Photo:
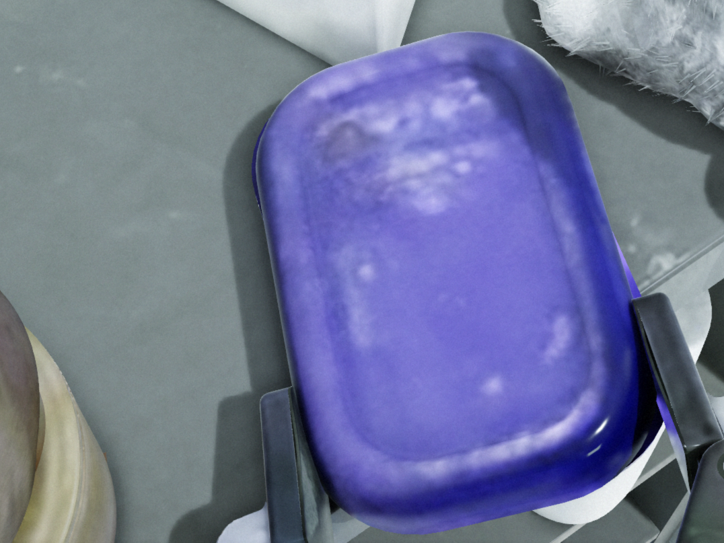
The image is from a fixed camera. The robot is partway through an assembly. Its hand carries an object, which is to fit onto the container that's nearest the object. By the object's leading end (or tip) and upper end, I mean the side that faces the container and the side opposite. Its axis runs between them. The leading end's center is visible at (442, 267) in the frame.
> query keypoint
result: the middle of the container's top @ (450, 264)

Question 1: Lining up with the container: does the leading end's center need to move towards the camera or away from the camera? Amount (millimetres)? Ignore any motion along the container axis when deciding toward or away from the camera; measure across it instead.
away, 4.3 mm

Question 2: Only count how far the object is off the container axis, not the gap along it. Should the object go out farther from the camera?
Yes

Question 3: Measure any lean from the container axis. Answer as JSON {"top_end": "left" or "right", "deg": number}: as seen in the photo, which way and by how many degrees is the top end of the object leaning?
{"top_end": "left", "deg": 10}

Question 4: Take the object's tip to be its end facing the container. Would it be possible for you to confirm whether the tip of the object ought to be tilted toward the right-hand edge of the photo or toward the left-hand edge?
It ought to be tilted toward the left-hand edge.

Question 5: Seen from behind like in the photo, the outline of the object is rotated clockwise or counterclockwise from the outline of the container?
clockwise

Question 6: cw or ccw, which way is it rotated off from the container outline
cw

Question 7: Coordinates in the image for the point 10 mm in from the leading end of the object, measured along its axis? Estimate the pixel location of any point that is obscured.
(434, 248)

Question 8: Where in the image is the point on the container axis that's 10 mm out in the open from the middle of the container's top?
(450, 245)

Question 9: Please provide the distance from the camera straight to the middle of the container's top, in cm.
29.2 cm

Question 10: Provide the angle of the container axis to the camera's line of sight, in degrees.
24 deg

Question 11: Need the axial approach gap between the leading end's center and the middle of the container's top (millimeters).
7.7 mm

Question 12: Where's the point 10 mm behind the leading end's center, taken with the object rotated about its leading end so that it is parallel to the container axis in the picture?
(442, 248)

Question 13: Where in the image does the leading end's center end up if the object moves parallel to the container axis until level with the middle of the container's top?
(442, 282)
